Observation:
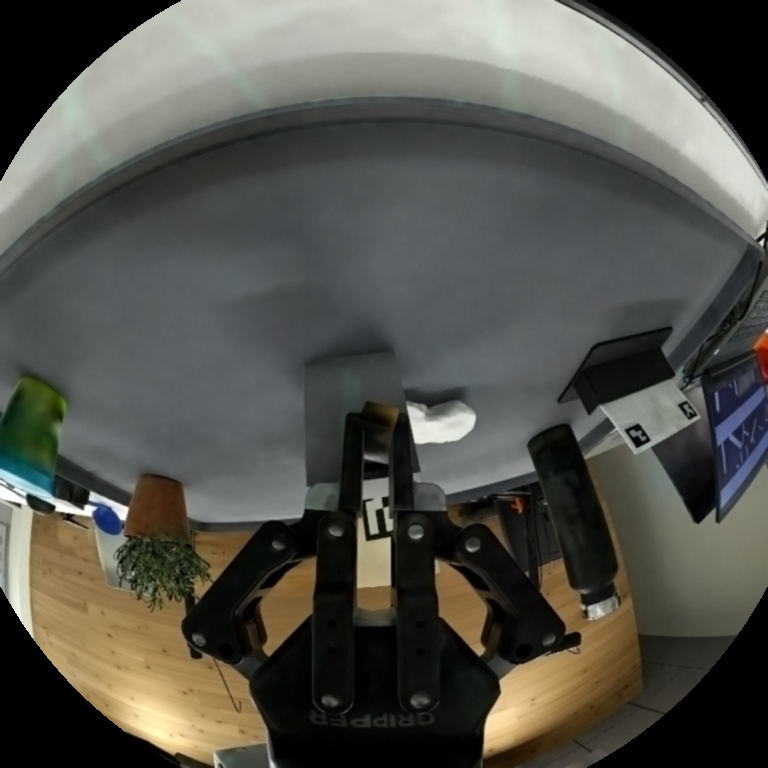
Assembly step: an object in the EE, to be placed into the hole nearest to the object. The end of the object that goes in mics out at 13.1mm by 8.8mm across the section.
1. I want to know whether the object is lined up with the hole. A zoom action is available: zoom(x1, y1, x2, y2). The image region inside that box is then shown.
zoom(330, 370, 430, 470)
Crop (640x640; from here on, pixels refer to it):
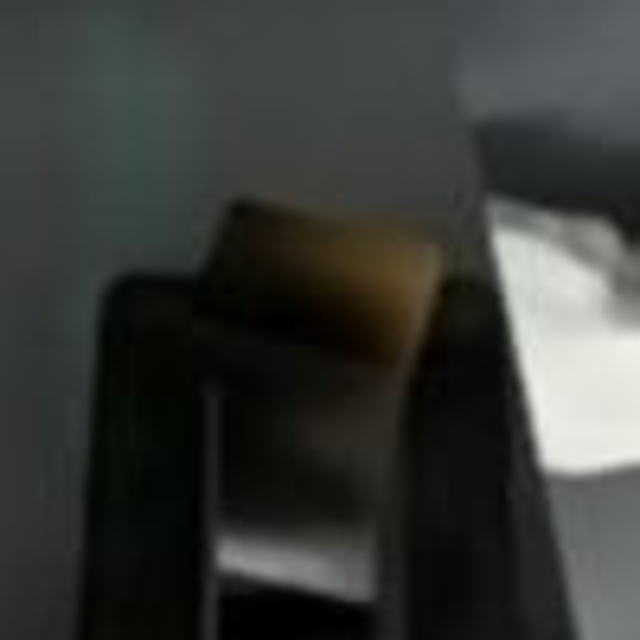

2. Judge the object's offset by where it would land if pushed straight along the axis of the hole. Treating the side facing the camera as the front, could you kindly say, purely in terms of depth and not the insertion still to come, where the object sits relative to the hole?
Behind it

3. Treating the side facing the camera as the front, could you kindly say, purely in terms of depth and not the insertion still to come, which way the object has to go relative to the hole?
Toward the front

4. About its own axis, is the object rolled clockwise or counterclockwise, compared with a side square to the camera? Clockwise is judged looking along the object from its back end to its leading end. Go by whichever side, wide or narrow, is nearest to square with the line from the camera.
clockwise

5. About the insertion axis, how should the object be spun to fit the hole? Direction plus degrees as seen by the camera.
CCW 23.1°

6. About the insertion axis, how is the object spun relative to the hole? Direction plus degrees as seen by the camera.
CW 23.1°

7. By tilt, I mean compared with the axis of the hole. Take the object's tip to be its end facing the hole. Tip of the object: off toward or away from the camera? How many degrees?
Toward, 5.9°

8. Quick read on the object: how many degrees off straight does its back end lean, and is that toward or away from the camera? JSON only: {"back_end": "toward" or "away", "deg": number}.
{"back_end": "away", "deg": 5.9}
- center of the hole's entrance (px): (300, 568)
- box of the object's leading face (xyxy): [194, 457, 403, 607]
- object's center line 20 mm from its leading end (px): (311, 386)
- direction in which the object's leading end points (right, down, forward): [-0.06, 0.64, 0.76]
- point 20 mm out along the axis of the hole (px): (292, 461)
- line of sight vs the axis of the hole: 19.7 deg
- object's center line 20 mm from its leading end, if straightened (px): (292, 416)
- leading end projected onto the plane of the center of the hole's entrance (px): (300, 544)
